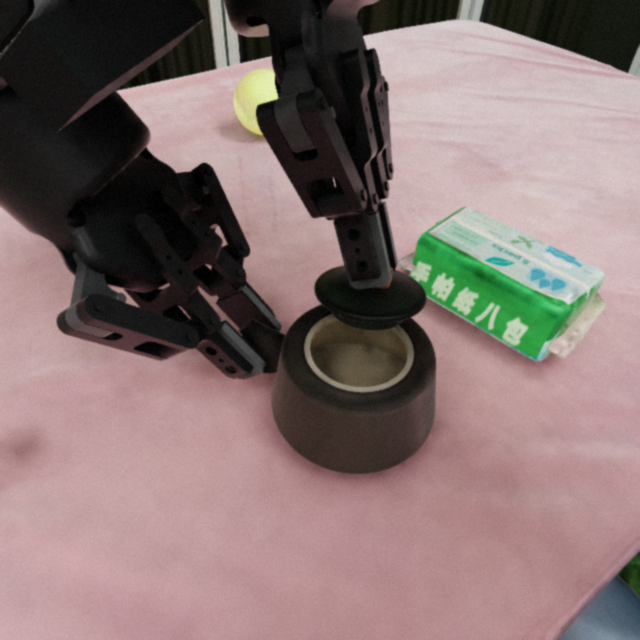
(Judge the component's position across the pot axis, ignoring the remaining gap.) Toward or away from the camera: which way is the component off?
Away from the camera
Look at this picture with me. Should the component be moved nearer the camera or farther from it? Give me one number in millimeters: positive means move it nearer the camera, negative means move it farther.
+16.7 mm
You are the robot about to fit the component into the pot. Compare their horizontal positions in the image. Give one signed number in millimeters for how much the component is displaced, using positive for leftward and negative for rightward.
-2.4 mm
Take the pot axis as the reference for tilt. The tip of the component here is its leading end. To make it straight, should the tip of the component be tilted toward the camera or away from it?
The tip should be tilted 13° away from the camera.
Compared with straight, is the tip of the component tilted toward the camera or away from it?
The tip is tilted 13° toward the camera.
